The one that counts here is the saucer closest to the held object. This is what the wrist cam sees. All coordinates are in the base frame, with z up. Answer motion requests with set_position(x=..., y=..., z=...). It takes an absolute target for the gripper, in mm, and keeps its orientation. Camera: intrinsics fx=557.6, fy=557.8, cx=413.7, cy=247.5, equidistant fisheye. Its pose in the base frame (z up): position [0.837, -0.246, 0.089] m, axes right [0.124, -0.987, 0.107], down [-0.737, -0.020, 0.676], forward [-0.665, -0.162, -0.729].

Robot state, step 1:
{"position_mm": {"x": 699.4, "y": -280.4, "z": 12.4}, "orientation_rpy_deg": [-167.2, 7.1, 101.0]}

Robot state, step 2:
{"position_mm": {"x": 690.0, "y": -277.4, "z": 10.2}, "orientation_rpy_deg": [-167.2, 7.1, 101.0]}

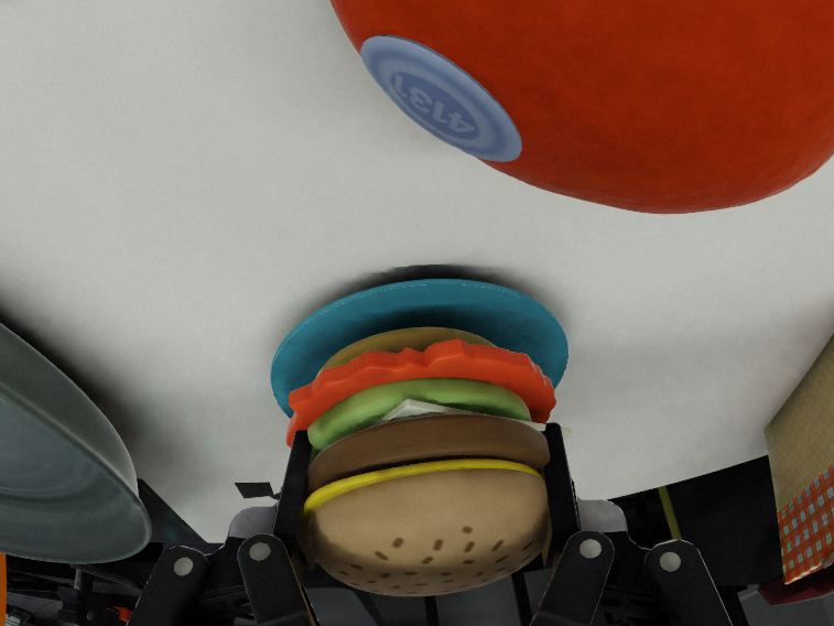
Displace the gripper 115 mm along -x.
set_position(x=575.0, y=-277.4, z=10.2)

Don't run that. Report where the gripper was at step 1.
{"x": 699.4, "y": -280.4, "z": 12.4}

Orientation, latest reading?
[-167.2, 7.1, 101.0]

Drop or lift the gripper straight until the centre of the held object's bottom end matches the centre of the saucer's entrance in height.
set_position(x=690.0, y=-277.4, z=7.0)
